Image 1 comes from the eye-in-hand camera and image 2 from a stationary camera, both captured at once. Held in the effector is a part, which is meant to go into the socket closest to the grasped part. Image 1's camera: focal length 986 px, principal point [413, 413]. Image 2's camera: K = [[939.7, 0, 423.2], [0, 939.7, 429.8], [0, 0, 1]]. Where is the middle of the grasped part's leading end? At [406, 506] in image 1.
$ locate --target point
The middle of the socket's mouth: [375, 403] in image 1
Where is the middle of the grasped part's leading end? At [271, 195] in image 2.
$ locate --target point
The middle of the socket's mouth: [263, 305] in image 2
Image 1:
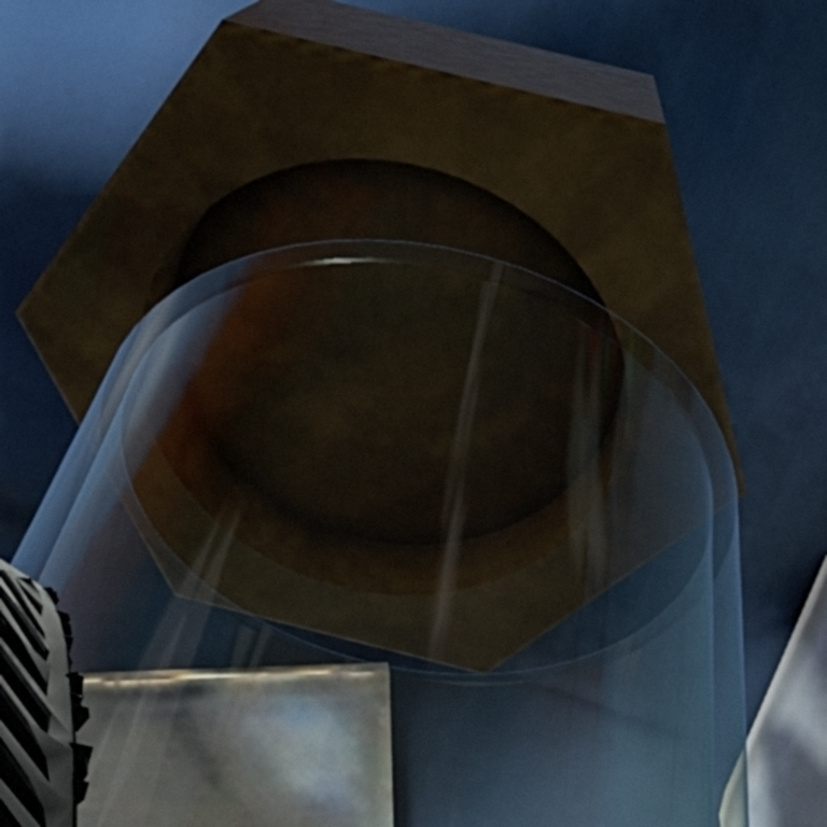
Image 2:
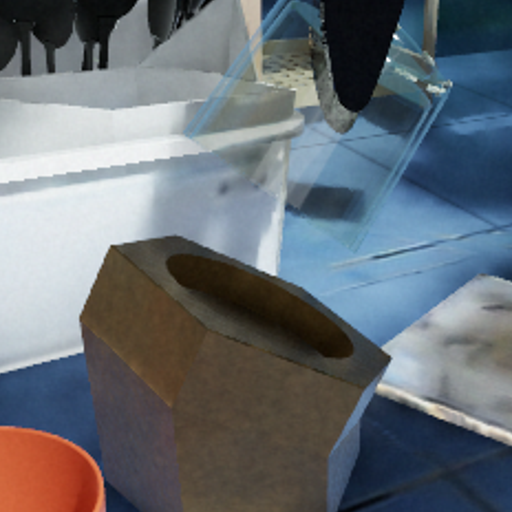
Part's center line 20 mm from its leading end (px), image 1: [373, 650]
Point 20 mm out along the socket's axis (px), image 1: [348, 474]
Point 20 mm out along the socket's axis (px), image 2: [285, 259]
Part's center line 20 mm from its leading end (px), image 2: [301, 148]
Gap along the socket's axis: 0.0391 m
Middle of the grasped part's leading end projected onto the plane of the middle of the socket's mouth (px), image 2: [227, 288]
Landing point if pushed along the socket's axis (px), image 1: [448, 355]
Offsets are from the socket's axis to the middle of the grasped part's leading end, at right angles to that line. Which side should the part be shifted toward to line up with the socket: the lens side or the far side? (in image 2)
the far side
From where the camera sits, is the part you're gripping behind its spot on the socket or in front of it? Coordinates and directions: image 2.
In front
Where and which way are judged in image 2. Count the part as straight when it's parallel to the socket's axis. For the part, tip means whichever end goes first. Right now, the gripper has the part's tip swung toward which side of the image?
Left
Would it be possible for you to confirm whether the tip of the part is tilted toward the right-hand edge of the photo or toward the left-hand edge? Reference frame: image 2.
It is tilted toward the left-hand edge.
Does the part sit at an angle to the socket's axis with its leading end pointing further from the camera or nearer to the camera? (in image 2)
Nearer
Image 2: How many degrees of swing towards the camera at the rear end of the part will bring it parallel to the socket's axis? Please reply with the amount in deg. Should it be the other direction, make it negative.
10
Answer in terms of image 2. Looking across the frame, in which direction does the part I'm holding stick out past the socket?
To the left.
